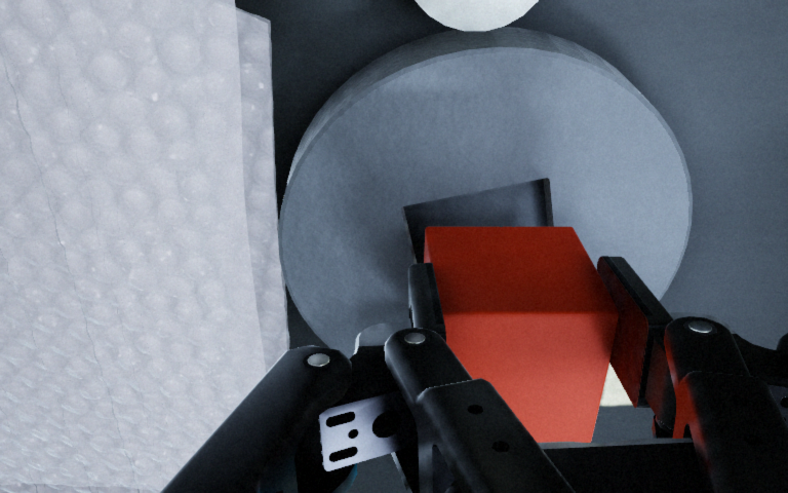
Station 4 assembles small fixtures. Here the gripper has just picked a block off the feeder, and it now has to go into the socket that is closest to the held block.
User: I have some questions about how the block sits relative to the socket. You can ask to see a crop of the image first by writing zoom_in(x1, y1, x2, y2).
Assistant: zoom_in(270, 110, 610, 450)
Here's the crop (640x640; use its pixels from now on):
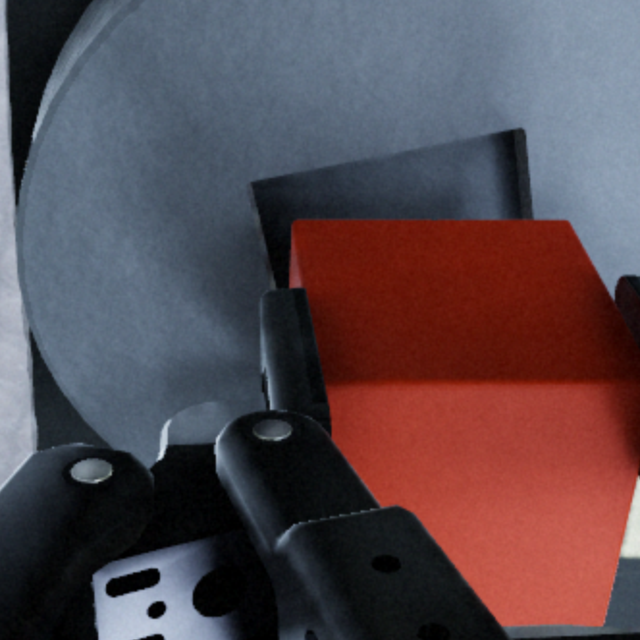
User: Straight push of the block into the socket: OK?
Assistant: No. Swing the block's tail end 4° away from the camera, pivoting on its leading end. Twist it 13° counterclockwise, as seen from its tail end. Move the block 5.1 mm toward the camera. Then guide it straight in.
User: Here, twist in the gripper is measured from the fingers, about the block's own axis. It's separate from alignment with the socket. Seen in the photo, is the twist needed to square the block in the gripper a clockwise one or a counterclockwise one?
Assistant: It's a counterclockwise twist.
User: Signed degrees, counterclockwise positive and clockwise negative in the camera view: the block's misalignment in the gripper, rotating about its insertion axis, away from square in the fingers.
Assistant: -2°
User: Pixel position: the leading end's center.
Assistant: [418, 334]
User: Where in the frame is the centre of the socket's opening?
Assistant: [402, 269]
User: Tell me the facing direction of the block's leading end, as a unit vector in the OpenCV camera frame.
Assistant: [-0.03, -0.50, 0.86]
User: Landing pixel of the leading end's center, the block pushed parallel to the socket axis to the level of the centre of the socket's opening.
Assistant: [408, 292]
